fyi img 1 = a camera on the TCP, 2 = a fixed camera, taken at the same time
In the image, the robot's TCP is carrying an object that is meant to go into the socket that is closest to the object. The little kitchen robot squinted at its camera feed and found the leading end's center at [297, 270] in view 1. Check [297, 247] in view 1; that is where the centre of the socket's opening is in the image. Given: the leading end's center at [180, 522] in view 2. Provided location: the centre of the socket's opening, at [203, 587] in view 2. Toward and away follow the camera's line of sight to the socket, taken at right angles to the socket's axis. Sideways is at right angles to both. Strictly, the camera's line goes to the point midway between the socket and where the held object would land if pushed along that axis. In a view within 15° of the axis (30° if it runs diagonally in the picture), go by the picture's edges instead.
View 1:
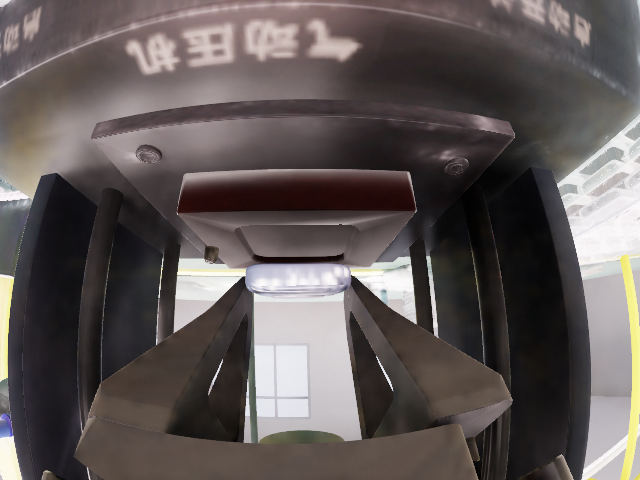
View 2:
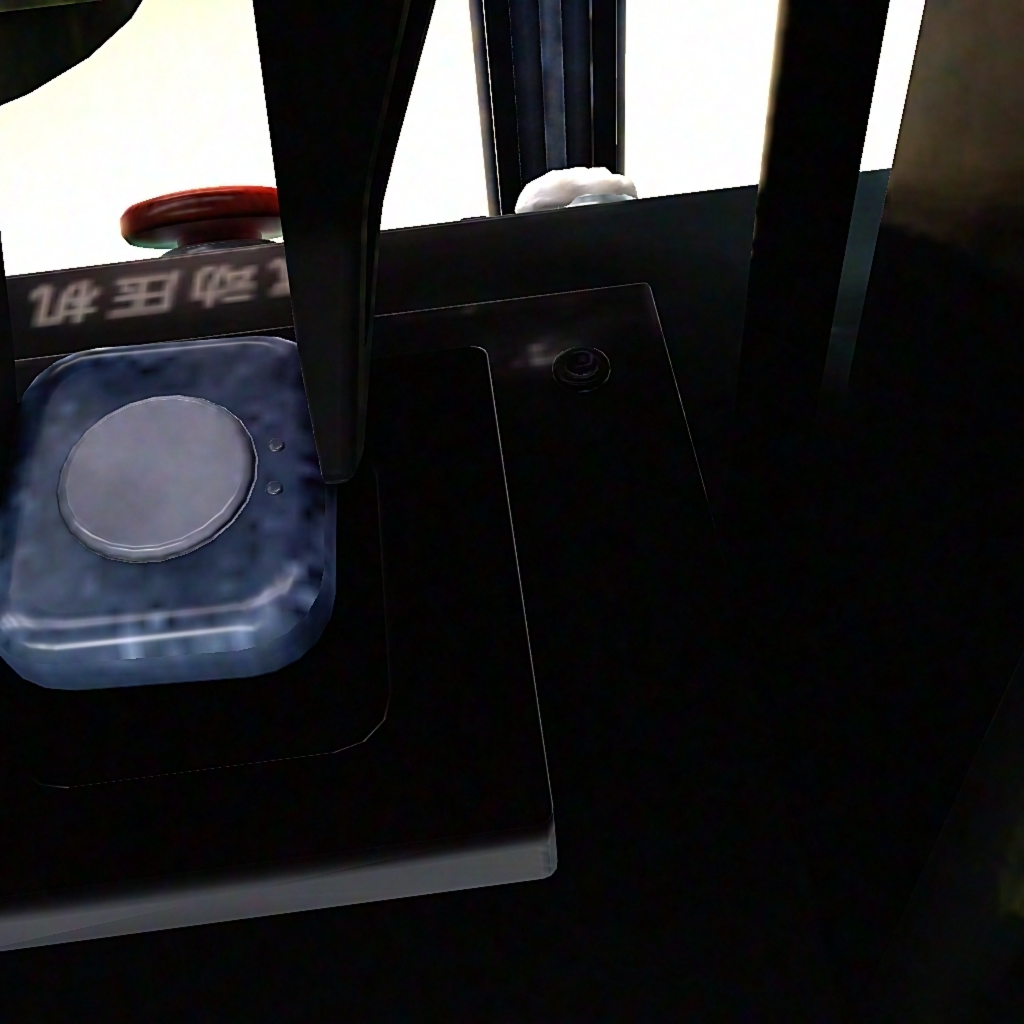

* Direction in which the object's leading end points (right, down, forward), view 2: [0.05, 0.53, 0.85]
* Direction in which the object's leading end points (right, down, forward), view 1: [-0.02, -0.97, 0.22]

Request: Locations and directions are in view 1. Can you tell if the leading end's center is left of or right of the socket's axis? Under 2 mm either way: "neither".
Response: neither
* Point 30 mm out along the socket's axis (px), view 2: [135, 429]
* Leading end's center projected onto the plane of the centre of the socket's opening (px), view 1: [297, 246]
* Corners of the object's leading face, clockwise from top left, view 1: [242, 262], [354, 261], [334, 275], [256, 275]
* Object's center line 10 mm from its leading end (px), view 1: [297, 294]

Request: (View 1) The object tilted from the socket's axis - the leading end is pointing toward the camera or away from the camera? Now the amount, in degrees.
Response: Toward, 6°

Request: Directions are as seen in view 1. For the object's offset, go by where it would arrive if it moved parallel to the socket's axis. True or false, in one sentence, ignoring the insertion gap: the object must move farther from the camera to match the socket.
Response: True, it must move farther from the camera.

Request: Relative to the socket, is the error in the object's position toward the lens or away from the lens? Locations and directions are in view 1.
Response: Toward the lens
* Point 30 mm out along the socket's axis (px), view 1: [298, 318]
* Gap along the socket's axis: 11 mm
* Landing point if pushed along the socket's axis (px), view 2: [202, 573]
